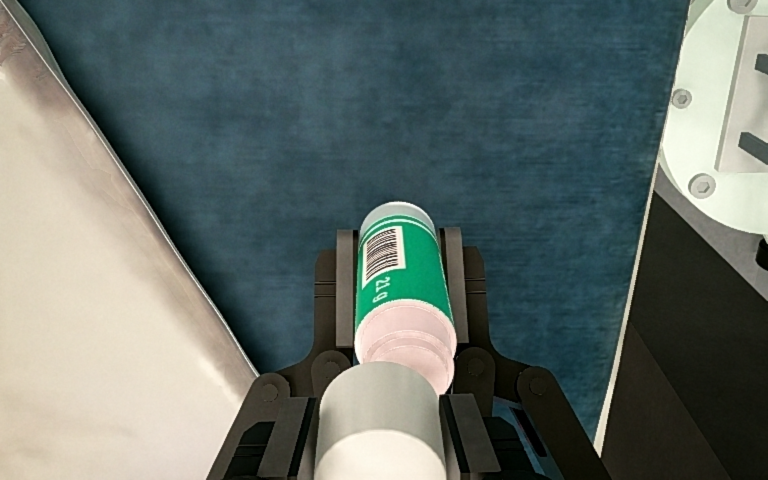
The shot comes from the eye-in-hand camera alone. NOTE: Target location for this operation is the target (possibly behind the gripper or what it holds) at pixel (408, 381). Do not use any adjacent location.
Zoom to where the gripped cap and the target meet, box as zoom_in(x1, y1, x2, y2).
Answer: zoom_in(230, 230, 480, 480)
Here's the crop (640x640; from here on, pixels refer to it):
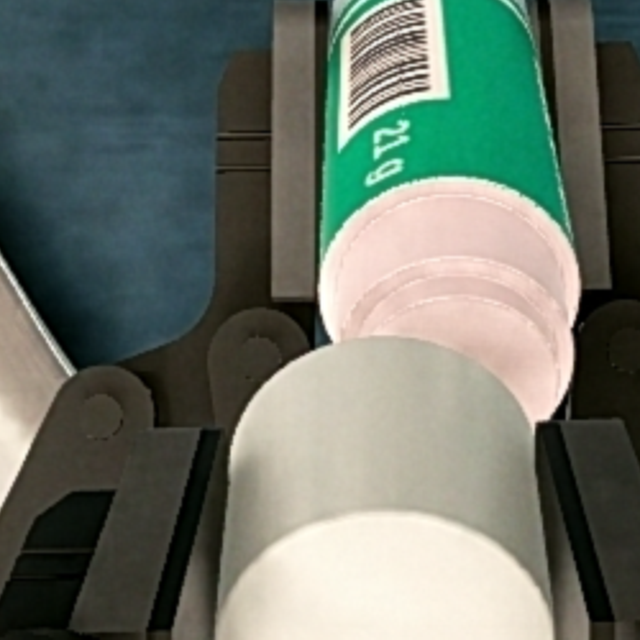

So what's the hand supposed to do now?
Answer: Swing the gripped cap's back end 2.2 degrees farther from the camera, pivoting on its leading end. Move the gripped cap 6.8 mm right. Then guide it straight on.
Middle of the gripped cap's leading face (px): [384, 468]
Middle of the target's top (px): [456, 386]
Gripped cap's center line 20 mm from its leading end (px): [385, 621]
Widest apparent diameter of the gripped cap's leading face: 309 px
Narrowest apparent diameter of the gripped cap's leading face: 261 px
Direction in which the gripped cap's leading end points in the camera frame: [-0.01, -0.37, 0.93]
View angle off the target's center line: 34.3 degrees
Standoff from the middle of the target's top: 12.8 mm
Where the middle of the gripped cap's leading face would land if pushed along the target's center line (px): [382, 382]
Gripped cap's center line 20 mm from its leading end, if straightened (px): [388, 629]
